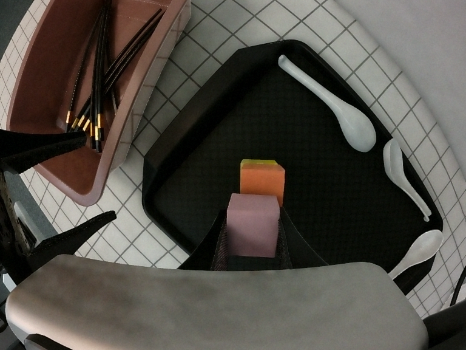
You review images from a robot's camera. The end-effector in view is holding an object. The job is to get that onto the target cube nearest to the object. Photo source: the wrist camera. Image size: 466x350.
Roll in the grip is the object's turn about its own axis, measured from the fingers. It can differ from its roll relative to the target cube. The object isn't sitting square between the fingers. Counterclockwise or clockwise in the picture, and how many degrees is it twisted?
Clockwise, 6°
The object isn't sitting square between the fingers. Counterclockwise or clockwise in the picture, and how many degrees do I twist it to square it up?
Counterclockwise, 6°
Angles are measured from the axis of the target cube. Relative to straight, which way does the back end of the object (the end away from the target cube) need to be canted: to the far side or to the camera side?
Camera side
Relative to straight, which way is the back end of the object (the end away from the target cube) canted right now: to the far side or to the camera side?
Far side
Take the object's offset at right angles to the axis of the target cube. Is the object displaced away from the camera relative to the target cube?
Yes
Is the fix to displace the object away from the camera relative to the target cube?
No
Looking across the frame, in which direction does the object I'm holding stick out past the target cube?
To the left.
